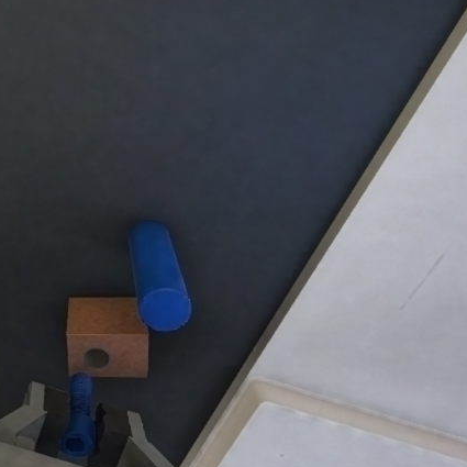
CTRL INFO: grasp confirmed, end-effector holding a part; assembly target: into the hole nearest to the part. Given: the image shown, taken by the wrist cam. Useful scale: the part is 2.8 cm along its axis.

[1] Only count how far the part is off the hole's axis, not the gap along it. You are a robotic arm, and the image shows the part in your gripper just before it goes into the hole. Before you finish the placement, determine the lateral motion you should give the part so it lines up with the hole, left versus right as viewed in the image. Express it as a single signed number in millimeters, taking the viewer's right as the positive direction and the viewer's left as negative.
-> +5.8 mm
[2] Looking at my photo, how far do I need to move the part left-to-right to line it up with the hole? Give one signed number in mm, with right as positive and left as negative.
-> +5.8 mm
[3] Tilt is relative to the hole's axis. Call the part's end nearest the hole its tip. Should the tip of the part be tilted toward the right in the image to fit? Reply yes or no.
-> no
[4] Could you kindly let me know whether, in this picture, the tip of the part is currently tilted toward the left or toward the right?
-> The tip is tilted toward the right.
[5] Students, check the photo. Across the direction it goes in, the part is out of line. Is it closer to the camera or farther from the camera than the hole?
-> Farther
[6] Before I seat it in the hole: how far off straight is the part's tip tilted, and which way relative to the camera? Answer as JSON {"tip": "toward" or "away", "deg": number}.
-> {"tip": "toward", "deg": 4}
